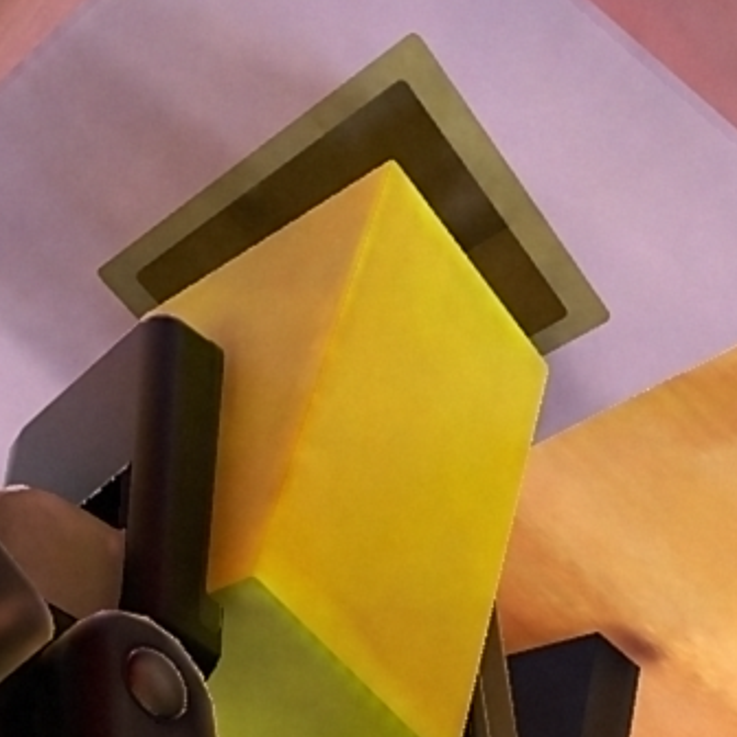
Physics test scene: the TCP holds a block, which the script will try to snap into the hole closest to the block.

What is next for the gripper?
Tilt the block's tail end 4° toward the camera, pivoting on its leading end. Then push it straight in.

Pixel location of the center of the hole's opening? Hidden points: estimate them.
[345, 294]

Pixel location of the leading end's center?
[339, 340]

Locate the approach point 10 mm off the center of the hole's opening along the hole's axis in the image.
[322, 375]

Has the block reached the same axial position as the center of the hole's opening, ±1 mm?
No

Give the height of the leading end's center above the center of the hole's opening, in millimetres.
5

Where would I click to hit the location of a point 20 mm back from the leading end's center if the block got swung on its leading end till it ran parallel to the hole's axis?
[289, 516]

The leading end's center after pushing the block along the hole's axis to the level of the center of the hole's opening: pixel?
[351, 300]
